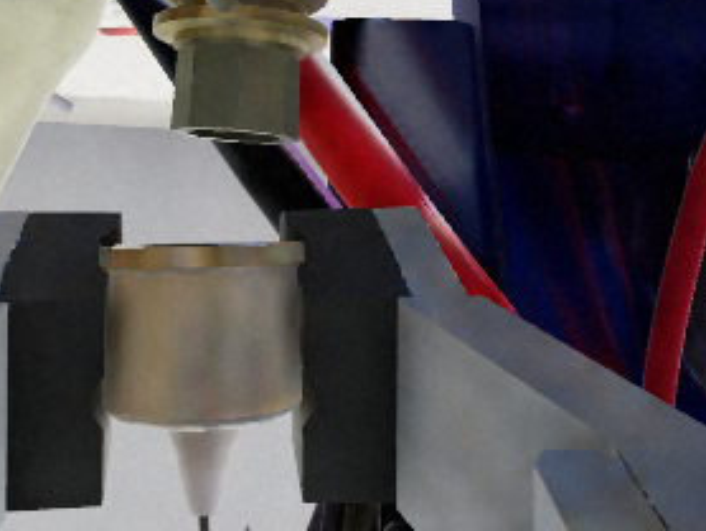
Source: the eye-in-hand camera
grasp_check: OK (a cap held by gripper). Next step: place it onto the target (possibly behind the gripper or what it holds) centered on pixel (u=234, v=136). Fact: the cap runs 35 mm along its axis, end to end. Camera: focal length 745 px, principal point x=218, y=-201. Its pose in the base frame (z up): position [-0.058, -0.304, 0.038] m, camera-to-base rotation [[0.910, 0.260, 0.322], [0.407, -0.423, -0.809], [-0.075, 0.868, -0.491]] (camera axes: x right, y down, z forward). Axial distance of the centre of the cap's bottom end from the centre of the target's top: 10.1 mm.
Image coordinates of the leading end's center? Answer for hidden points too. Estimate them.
x=201, y=244
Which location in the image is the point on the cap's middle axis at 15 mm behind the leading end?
x=202, y=446
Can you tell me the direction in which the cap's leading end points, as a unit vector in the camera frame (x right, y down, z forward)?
[-0.02, -0.87, 0.50]
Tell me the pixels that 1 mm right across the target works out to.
9.3
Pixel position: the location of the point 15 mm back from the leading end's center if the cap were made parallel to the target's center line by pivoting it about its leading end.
x=186, y=445
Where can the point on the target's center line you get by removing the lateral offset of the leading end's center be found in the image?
x=227, y=245
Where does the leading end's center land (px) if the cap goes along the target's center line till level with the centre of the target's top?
x=210, y=130
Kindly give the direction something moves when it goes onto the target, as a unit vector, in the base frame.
[0.00, 0.00, -1.00]
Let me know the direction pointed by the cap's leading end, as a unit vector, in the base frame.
[-0.08, -0.04, -1.00]
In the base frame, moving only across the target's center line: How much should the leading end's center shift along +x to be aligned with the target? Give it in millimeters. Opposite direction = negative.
+3.7
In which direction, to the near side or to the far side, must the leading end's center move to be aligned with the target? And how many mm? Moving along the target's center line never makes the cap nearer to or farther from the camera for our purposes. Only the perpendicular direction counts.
Unclear from this view: probably between 1.0 mm to the far side and 13.0 mm to the far side. I'd look again from closer, or from another side.
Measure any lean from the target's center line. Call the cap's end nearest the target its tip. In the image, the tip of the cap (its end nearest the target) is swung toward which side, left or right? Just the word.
left
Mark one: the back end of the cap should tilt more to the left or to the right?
left
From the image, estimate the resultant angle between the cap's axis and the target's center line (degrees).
5 deg
